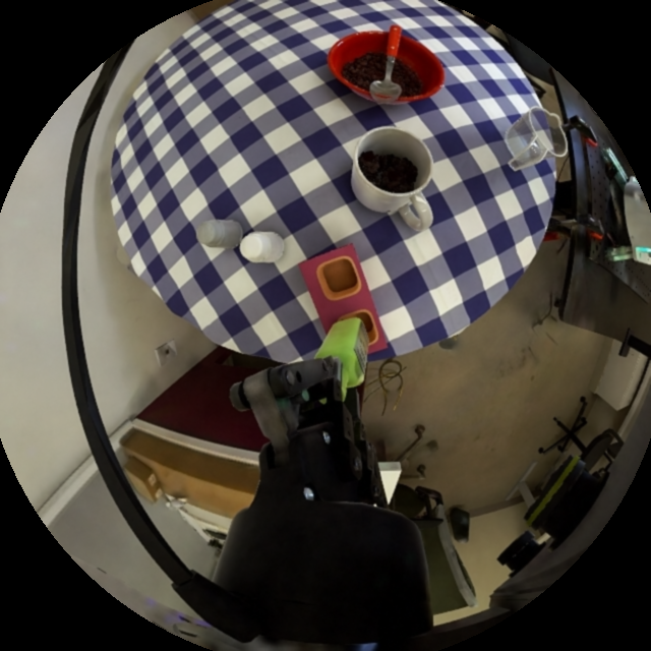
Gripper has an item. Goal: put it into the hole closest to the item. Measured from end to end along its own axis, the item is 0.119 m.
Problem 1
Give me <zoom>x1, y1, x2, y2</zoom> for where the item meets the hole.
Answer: <zoom>290, 280, 400, 390</zoom>
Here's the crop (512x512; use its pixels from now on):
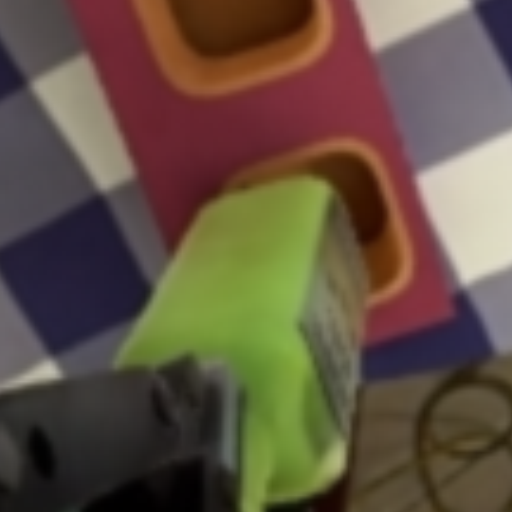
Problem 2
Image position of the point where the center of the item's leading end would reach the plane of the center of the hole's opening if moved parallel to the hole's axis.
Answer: (283, 241)
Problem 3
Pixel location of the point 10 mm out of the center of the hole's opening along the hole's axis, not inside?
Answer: (318, 248)
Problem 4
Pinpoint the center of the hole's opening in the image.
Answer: (317, 235)
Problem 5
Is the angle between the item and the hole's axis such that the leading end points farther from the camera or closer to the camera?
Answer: Closer
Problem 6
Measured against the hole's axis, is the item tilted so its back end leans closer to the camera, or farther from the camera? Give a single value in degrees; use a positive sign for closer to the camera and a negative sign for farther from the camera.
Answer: -4
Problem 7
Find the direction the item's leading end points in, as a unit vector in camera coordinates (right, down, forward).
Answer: [0.23, -0.37, 0.90]
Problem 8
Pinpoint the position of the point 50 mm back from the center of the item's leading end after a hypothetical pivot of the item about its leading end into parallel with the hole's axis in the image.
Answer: (284, 337)
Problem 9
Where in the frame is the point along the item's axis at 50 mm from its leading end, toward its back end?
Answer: (251, 351)
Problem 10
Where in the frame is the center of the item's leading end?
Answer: (283, 255)
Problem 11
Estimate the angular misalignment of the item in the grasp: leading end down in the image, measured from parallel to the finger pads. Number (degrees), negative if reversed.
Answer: 1
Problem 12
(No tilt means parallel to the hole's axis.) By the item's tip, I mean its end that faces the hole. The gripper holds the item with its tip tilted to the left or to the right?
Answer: The tip is tilted to the right.
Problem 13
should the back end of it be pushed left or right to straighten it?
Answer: right
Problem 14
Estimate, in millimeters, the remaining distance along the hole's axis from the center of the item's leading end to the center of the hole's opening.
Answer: Hard to tell from this far: about 7 to 37 mm. A closer look would settle it.
